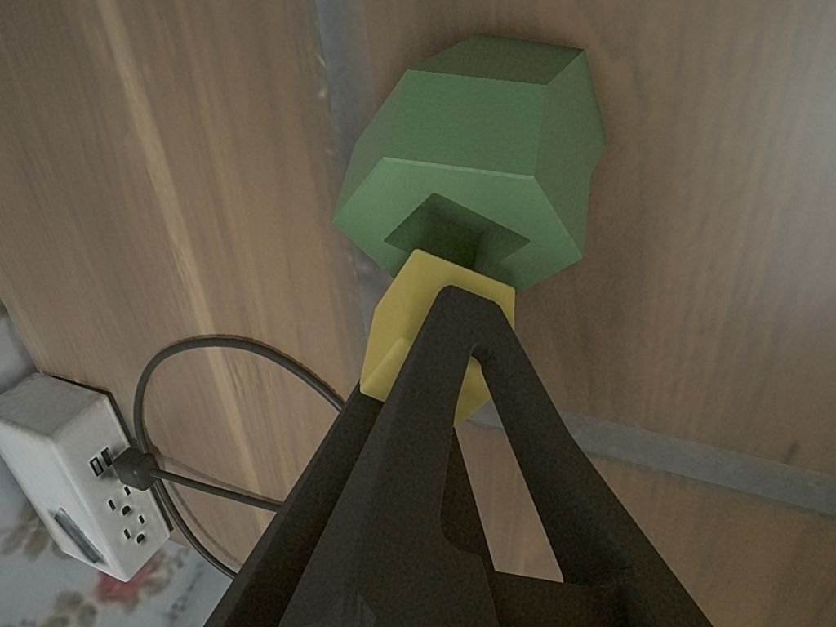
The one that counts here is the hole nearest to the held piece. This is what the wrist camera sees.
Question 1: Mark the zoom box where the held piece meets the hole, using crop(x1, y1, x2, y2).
crop(290, 100, 560, 370)
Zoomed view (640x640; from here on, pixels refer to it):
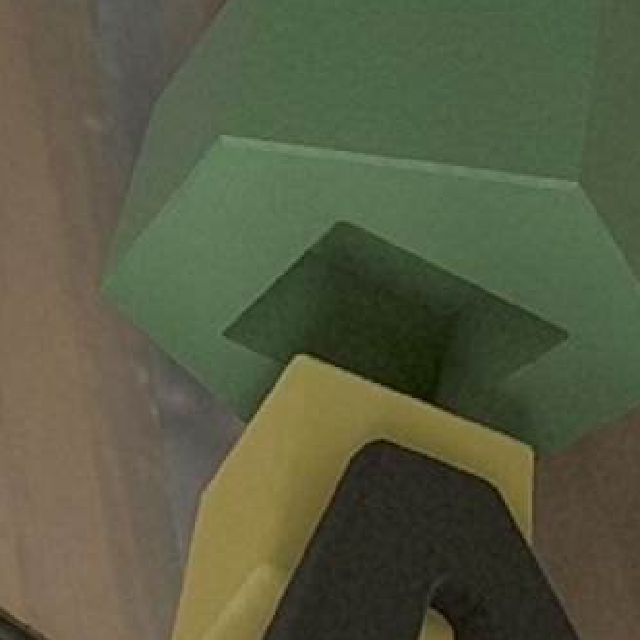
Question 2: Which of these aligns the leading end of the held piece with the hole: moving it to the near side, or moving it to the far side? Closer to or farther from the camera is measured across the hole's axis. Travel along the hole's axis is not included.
Near side
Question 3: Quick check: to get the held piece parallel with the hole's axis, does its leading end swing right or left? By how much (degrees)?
3° right
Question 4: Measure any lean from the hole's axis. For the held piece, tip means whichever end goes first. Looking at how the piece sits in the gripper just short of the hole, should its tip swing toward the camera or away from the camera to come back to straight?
Its tip should swing 12° toward the camera.
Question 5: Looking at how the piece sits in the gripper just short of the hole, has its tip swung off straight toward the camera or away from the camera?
Its tip has swung 12° away from the camera.
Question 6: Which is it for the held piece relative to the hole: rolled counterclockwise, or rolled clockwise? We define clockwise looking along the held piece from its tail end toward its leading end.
Counterclockwise
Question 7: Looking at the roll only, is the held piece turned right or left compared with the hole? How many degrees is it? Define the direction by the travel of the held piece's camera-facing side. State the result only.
6° left
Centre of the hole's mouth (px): (389, 335)
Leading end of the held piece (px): (361, 469)
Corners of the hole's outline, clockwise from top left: (219, 335), (340, 218), (574, 334), (428, 429)
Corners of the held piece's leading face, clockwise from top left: (297, 346), (537, 443), (414, 572), (200, 493)
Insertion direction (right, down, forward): [0.19, -0.88, 0.43]
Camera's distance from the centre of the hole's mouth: 15.3 cm
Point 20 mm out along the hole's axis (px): (356, 501)
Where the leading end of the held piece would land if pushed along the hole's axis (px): (383, 354)
